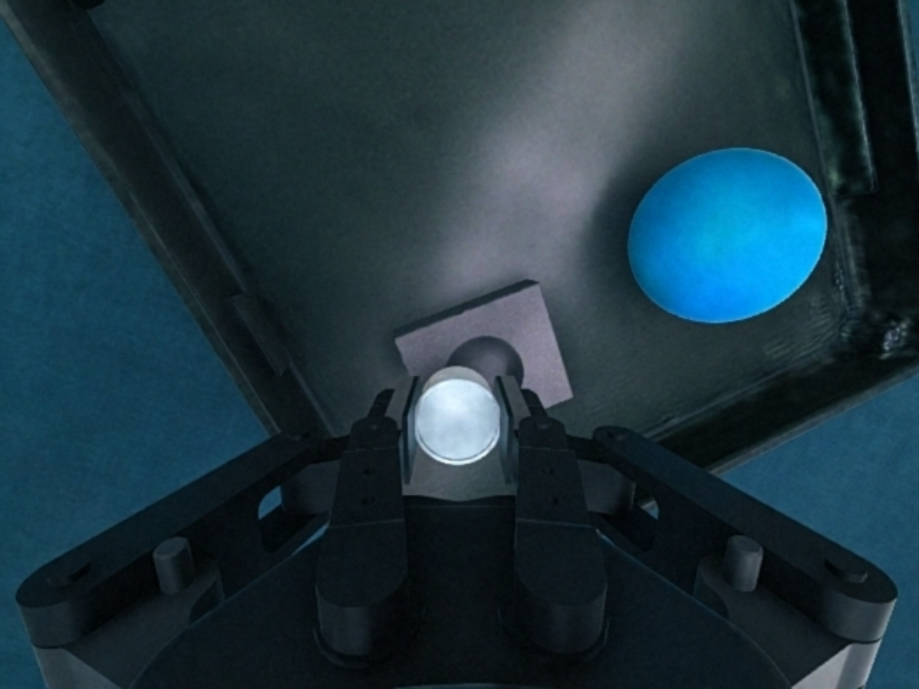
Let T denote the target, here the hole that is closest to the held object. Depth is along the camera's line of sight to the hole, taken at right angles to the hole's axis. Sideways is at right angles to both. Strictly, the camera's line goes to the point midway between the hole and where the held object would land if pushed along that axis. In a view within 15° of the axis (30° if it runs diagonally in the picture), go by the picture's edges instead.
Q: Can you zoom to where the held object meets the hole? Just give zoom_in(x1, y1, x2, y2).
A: zoom_in(340, 260, 600, 520)
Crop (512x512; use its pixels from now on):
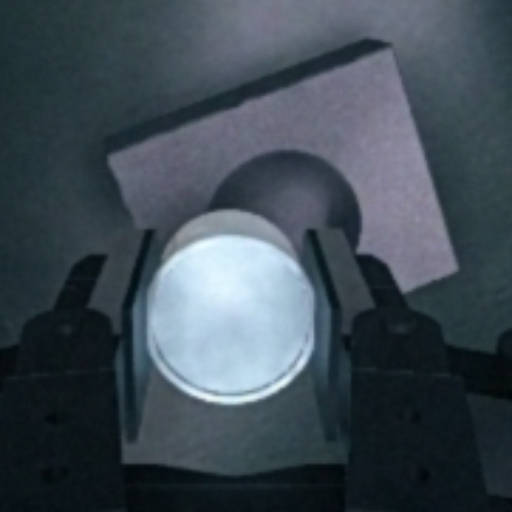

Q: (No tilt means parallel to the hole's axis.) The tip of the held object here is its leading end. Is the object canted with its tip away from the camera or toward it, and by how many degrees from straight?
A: Tip away from the camera, 6°

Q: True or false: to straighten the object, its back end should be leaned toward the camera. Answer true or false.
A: false

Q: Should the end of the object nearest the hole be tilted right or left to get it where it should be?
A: left

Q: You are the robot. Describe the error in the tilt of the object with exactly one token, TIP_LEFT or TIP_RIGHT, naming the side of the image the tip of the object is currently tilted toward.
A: TIP_RIGHT
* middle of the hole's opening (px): [283, 229]
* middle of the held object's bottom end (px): [229, 277]
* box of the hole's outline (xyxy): [203, 150, 361, 305]
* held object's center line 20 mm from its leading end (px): [230, 313]
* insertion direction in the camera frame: [-0.16, -0.22, 0.96]
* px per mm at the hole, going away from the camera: 4.4
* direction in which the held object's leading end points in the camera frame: [-0.02, -0.18, 0.98]
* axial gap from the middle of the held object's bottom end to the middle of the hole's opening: 14.0 mm
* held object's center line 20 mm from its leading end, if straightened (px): [246, 318]
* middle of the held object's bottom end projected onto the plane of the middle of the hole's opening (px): [219, 254]
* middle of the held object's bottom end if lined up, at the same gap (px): [298, 250]
